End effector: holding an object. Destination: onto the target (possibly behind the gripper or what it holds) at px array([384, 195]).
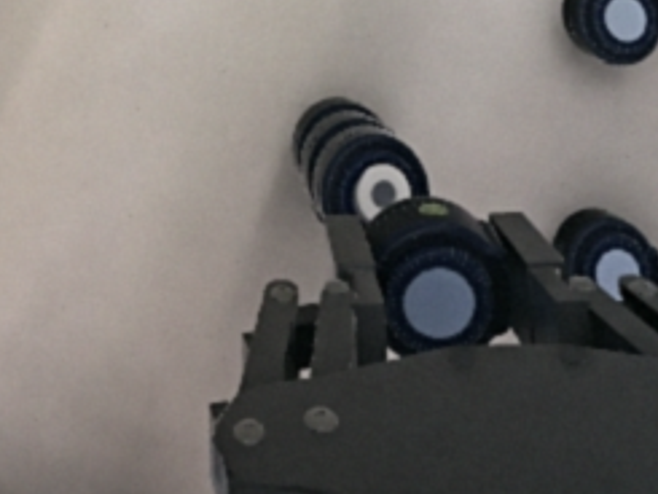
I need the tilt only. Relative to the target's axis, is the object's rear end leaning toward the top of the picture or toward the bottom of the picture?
down
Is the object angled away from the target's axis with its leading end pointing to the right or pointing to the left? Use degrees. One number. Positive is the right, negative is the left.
7
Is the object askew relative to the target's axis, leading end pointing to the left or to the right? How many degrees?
7° right
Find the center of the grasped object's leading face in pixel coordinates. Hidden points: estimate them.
(427, 262)
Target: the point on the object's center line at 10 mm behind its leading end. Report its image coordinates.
(440, 295)
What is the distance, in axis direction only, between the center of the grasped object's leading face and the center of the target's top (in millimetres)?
36.8
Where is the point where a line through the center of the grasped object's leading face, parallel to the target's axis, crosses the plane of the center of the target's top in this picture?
(372, 201)
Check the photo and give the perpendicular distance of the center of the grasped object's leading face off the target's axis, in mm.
3.4
